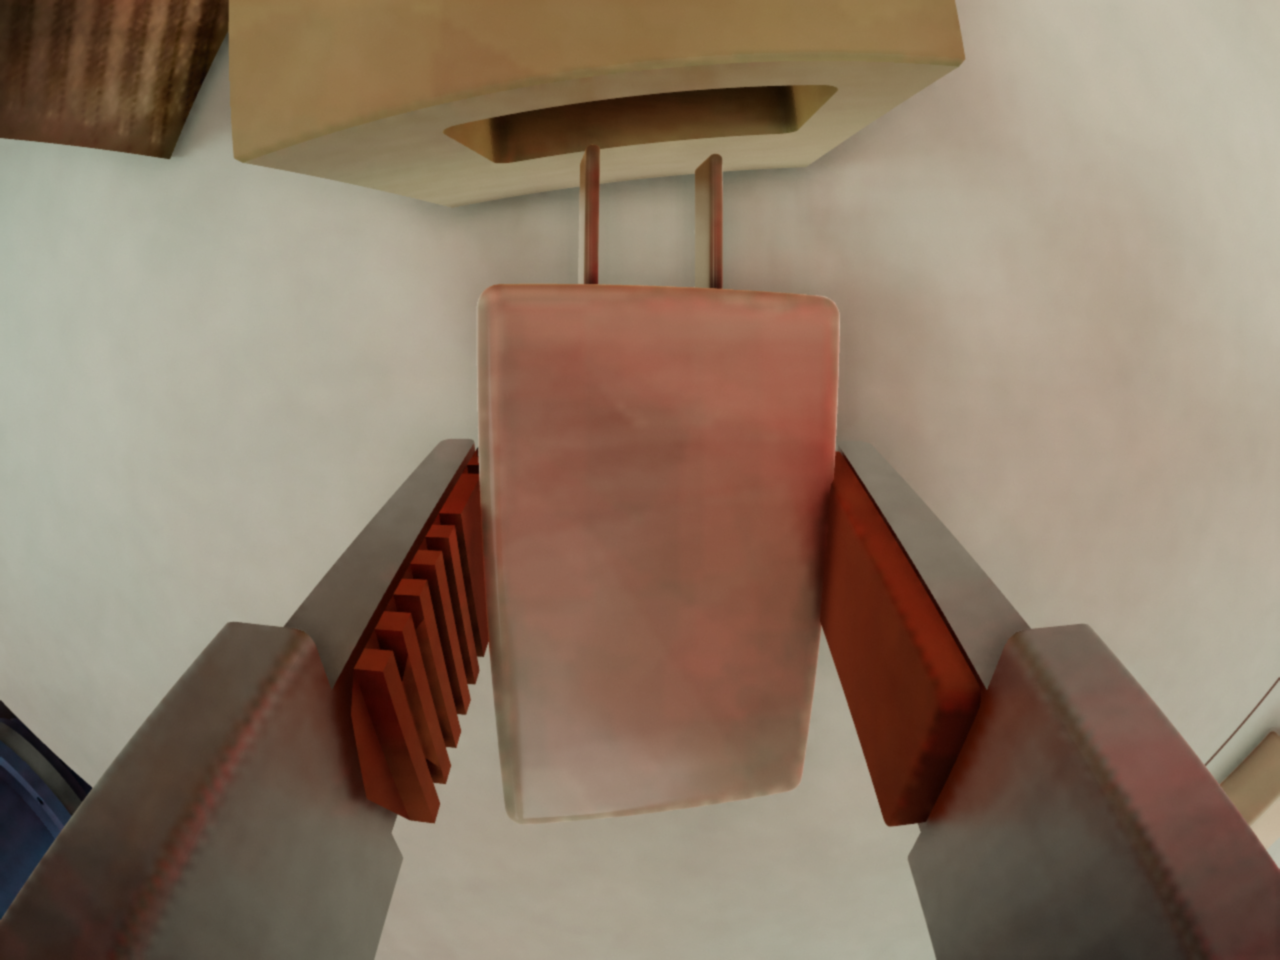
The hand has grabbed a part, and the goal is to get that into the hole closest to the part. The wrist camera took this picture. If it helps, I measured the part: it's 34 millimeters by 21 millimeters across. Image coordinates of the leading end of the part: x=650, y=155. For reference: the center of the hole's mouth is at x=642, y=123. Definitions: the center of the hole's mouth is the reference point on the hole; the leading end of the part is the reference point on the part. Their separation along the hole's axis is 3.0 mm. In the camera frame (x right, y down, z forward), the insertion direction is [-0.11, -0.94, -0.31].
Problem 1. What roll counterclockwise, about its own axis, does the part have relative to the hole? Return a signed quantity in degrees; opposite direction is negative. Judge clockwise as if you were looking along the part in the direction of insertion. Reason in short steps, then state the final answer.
Across its leading end, its midline runs from x=583, y=152 to x=714, y=161
Matched to the hole, that would run from x=583, y=157 to x=717, y=157
So it's rolled about 14° clockwise
=> -14
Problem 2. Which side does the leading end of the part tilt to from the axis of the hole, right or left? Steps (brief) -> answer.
Leading end at x=650, y=155
50 mm back along its center line: x=645, y=619
If it were straight, that would be at x=693, y=592
The difference has a component of 48.4 px left
At about 8.65 px/mm, that's 48.4 / 8.65 = 5.6 mm
Its rear end leans asin(5.6 / 50) = 6° that way, so its leading end points right
=> Right
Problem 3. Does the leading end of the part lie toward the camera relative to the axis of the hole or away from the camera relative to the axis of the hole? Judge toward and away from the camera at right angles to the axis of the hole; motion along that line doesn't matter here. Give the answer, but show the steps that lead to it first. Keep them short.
Leading end at x=650, y=155, hole at x=642, y=123
Gap along the axis ≈ 3.0 mm
Pushed straight in, it lands at x=646, y=128
Its miss has a component of 5.9 px away from the camera
Scale that way ≈ 2.05 px/mm
Offset = 5.9 / 2.05 = 2.9 mm
=> Away
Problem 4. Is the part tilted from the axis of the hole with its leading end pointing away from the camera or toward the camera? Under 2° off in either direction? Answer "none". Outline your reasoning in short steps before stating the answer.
If it were straight, the part would be seen about 80° from end-on
It's seen about 72° from end-on
Its rear end leans 80 - 72 = 8° toward the camera, so its leading end points away from the camera
=> Away
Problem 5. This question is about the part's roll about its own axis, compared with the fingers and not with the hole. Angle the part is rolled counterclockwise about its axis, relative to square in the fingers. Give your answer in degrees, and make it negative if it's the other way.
-12
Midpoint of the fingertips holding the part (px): x=655, y=505
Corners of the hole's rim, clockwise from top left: x=436, y=129, x=843, y=84, x=794, y=133, x=497, y=165
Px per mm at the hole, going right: 10.0
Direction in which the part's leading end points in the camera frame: [0.01, -0.98, -0.18]
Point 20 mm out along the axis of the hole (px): x=663, y=315
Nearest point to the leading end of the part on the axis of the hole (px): x=645, y=151
